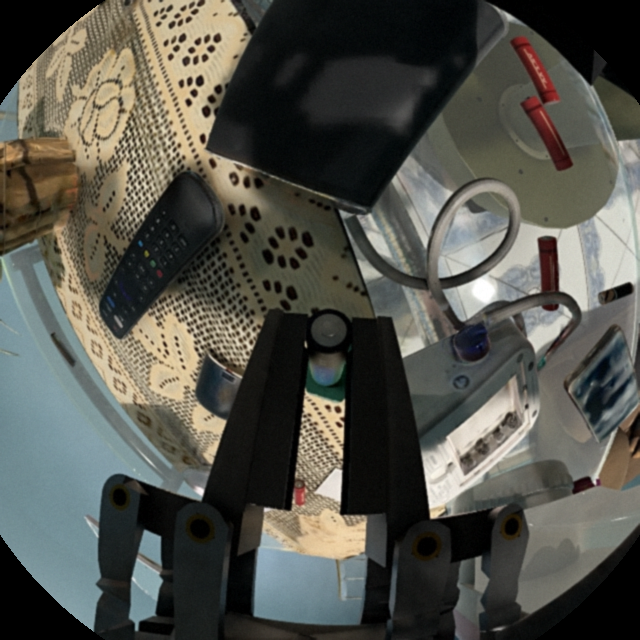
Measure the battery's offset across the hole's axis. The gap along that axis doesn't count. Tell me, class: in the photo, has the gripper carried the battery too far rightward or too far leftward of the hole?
It has carried it too far leftward.
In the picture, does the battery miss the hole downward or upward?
It misses downward in the picture.
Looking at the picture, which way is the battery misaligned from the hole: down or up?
Down
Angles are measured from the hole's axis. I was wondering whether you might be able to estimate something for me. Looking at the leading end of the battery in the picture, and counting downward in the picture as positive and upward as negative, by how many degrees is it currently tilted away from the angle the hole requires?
+6°
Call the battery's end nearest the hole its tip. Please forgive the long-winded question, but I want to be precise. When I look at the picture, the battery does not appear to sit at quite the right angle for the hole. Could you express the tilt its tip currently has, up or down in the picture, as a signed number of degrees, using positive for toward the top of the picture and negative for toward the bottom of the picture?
-6°
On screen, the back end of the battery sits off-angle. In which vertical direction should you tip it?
Down
